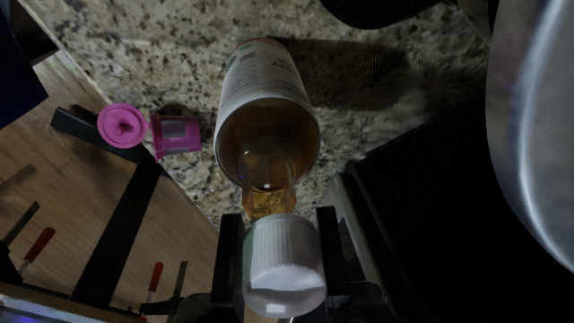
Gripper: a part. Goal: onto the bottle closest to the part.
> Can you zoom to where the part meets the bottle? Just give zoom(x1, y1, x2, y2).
zoom(170, 133, 360, 323)
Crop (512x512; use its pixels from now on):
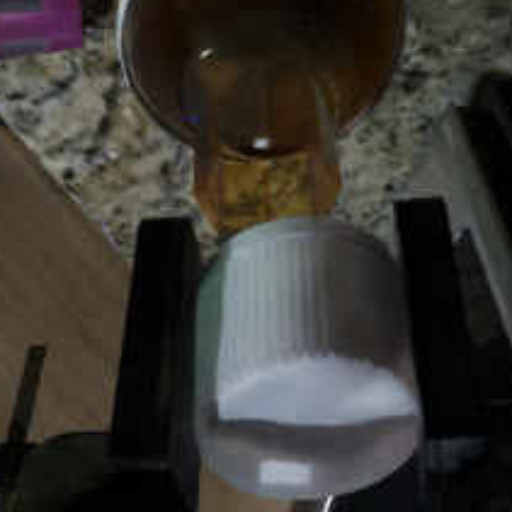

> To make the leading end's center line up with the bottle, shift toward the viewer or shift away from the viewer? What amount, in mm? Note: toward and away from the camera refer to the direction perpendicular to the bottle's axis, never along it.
0.8 mm away

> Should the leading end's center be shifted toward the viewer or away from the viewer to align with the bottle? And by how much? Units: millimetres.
0.8 mm away

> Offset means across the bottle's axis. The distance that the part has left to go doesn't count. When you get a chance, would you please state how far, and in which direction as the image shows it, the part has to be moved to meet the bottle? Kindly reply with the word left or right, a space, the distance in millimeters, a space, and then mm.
left 3.3 mm

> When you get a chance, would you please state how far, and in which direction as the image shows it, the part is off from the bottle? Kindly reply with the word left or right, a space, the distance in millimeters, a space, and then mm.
right 3.3 mm

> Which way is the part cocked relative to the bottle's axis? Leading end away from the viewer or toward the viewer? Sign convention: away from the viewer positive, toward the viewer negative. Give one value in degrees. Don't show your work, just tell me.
-2
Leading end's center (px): (299,290)
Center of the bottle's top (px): (268,191)
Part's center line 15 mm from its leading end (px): (308,374)
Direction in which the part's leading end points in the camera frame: [-0.10, -0.57, 0.82]
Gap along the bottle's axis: 24.6 mm
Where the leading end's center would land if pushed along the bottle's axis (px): (287,186)
